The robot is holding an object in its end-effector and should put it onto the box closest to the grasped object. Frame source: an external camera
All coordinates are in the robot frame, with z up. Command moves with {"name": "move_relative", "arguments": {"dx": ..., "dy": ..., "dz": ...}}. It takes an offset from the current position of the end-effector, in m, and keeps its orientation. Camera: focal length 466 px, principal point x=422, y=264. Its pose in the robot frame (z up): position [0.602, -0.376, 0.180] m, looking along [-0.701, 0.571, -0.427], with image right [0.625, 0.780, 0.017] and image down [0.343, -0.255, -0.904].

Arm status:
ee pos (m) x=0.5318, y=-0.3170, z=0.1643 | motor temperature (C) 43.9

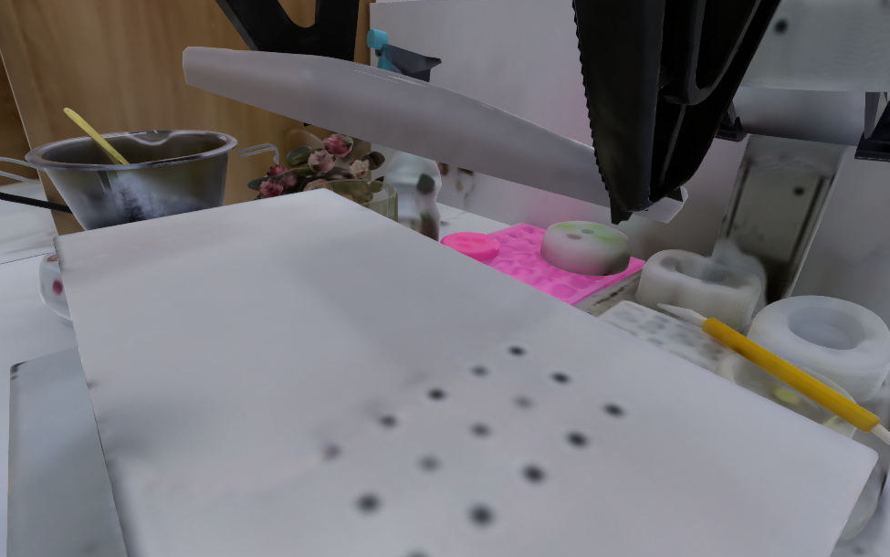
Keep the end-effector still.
{"name": "move_relative", "arguments": {"dx": 0.0000, "dy": 0.0000, "dz": 0.0000}}
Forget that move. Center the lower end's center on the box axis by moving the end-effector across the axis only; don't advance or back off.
{"name": "move_relative", "arguments": {"dx": -0.0045, "dy": -0.0205, "dz": 0.0000}}
